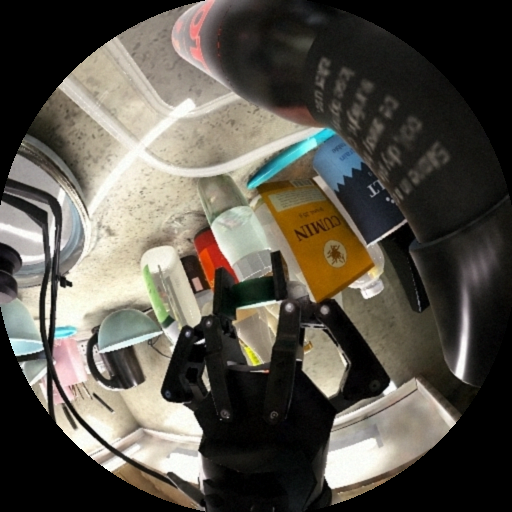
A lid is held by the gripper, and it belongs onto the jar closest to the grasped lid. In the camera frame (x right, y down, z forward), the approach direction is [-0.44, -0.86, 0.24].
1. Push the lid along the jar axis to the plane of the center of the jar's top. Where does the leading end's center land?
(253, 276)
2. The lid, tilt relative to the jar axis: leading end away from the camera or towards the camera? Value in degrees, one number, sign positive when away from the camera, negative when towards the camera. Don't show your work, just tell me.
6
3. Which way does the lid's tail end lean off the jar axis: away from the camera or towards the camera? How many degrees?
Towards, 6°
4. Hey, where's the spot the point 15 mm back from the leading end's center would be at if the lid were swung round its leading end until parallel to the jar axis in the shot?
(265, 299)
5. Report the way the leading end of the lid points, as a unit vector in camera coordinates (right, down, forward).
[-0.20, -0.92, 0.34]
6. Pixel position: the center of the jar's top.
(259, 274)
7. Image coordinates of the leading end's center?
(257, 283)
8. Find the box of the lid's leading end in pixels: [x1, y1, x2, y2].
[231, 274, 282, 289]
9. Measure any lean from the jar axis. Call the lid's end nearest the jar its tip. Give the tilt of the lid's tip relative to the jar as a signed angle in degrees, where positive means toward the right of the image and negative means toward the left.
+14°
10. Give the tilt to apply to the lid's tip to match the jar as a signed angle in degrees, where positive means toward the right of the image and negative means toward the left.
-14°
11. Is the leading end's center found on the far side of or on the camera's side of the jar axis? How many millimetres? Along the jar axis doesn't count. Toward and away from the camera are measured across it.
Unclear from this view: probably between 14.0 mm to the camera's side and 11.0 mm to the far side. I'd look again from closer, or from another side.
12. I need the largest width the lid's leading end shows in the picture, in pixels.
53 px
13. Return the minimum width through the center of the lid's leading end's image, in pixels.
10 px
